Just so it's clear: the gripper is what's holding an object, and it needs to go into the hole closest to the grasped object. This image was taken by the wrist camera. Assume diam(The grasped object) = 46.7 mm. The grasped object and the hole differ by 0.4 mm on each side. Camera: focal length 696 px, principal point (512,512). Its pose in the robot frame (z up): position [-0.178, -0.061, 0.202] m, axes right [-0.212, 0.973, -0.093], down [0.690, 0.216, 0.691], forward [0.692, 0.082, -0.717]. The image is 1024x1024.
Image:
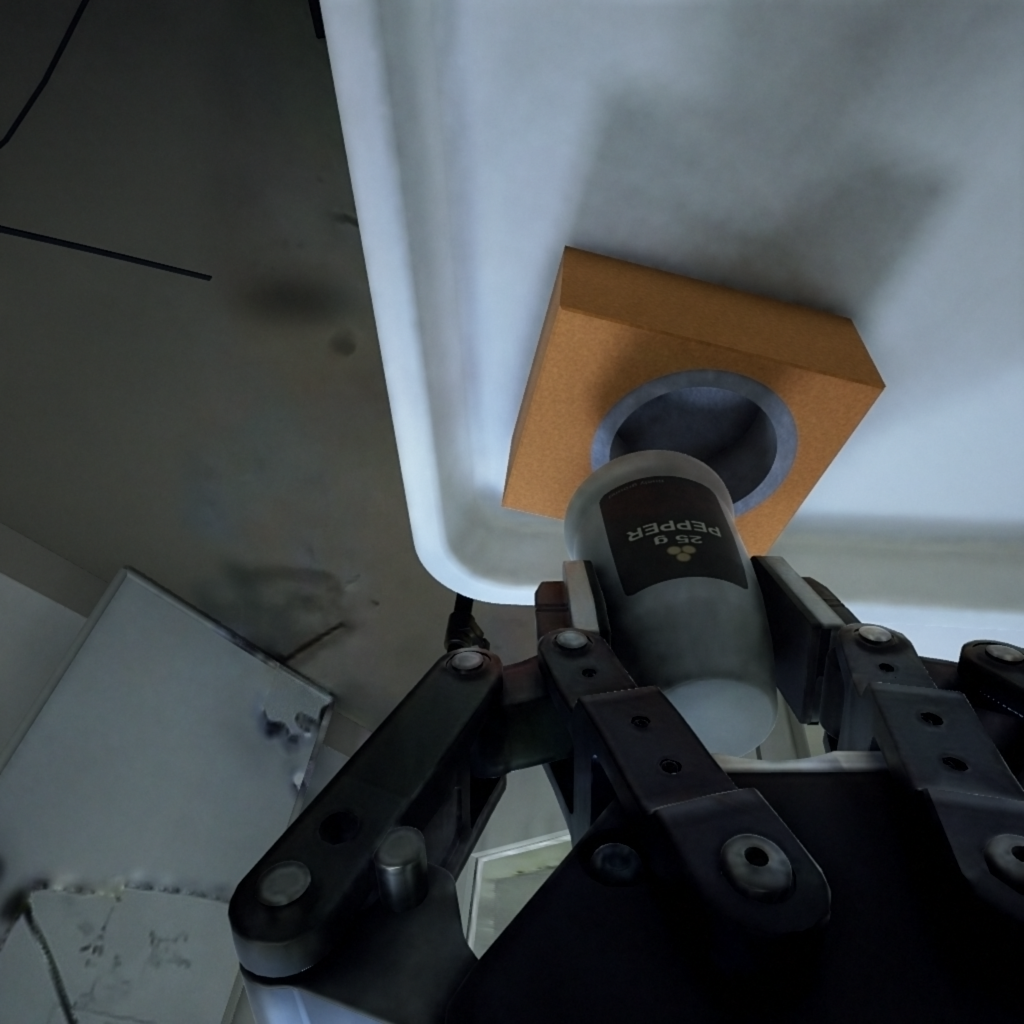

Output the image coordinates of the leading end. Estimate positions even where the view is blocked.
(646,522)

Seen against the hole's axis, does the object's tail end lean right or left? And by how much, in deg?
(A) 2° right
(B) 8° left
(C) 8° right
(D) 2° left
C

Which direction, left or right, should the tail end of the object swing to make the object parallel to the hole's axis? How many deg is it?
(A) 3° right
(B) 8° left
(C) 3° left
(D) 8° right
B

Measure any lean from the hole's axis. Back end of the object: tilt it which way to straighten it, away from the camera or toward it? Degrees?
Away from the camera, 9°

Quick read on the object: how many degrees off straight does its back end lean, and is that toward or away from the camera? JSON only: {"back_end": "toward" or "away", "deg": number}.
{"back_end": "toward", "deg": 9}

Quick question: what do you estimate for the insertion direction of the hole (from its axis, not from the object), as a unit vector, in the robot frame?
[0.00, 0.00, -1.00]

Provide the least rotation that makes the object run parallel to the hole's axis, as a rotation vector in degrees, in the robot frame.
[3, 12, 0]

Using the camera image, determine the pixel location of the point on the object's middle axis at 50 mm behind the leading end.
(684,651)

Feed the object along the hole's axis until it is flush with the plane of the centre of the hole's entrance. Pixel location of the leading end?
(643,475)

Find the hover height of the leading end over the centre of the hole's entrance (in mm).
20 mm

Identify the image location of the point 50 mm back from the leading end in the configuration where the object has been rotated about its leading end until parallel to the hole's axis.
(656,676)

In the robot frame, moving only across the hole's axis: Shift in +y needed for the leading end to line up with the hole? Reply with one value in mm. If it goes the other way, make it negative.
11

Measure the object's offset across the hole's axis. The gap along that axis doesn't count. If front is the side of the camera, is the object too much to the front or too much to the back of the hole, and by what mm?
Too much to the back, 5 mm.

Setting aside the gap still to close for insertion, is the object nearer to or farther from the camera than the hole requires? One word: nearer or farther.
farther

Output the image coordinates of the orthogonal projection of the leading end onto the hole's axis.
(698,502)

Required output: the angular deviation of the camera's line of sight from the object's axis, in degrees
36°

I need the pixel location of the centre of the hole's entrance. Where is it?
(691,456)

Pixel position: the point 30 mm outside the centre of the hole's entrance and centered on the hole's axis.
(702,529)
